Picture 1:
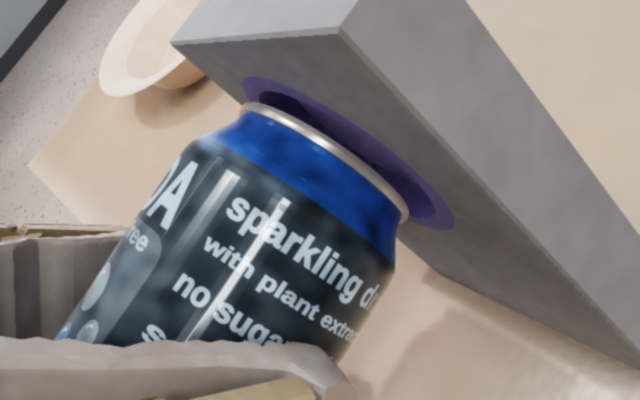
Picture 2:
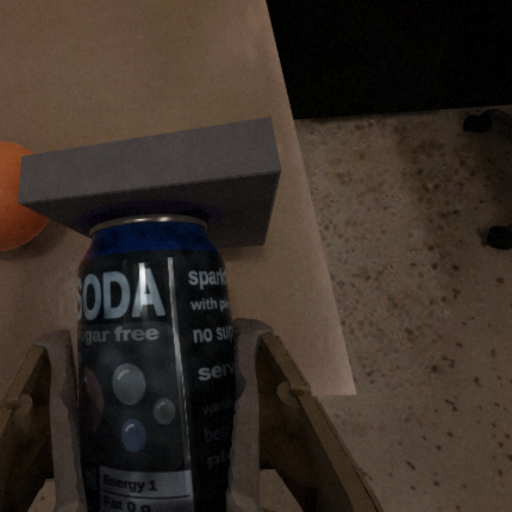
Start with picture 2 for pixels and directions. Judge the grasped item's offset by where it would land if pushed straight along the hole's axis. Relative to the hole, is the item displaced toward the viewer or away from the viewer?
Toward the viewer

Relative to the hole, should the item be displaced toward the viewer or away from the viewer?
Away from the viewer
